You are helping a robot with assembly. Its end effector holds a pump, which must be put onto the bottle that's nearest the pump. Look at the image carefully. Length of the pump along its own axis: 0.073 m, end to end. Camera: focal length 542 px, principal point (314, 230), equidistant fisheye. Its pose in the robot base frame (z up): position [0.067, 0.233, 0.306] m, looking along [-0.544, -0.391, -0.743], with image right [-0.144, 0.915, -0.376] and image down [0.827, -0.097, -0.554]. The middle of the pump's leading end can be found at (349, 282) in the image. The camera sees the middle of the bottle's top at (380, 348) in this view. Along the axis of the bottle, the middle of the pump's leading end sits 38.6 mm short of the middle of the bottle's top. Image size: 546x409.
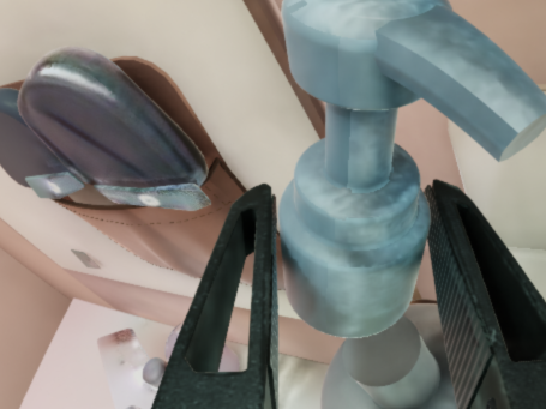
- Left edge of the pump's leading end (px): (284, 281)
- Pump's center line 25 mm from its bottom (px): (354, 210)
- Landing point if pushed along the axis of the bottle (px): (392, 346)
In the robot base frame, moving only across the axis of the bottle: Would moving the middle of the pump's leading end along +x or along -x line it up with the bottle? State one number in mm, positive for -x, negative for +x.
0
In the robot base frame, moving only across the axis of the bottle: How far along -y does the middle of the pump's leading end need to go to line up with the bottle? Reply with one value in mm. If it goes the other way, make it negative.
3
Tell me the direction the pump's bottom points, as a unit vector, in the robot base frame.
[0.10, -0.36, -0.93]
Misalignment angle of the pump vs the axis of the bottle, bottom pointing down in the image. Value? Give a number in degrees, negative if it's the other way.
3
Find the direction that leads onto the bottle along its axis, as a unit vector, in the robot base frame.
[0.00, 0.00, -1.00]
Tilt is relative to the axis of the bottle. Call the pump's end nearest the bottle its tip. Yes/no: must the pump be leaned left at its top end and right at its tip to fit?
yes
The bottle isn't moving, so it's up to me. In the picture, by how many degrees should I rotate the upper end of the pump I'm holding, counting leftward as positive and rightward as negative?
22°
